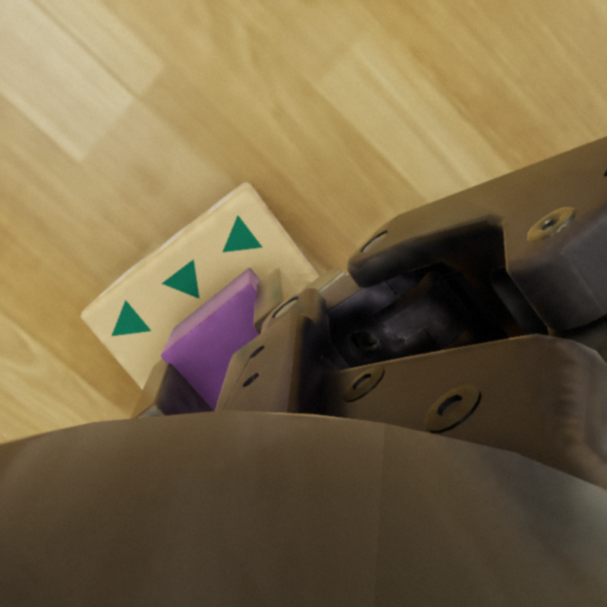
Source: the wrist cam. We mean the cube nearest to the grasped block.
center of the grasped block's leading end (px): (243, 335)
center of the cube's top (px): (228, 334)
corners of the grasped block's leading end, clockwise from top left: (172, 328), (249, 266), (313, 343), (237, 402)
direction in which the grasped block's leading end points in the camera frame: [-0.07, -0.20, 0.98]
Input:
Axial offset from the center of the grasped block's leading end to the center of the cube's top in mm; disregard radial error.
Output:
Hard to tell when looking along the axis: about 0 to 8 mm. A look from the side would help.
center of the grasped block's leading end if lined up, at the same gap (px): (228, 335)
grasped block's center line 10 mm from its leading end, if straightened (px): (243, 346)
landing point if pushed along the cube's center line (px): (243, 334)
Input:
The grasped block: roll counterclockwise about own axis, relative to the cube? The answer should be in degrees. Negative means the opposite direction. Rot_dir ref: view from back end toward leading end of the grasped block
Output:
1.9
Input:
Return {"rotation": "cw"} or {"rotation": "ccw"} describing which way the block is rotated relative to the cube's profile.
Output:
{"rotation": "ccw"}
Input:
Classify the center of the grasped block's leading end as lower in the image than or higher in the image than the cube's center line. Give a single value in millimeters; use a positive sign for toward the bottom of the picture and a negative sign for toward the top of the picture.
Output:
0.1
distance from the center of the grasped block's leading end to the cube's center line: 3.9 mm
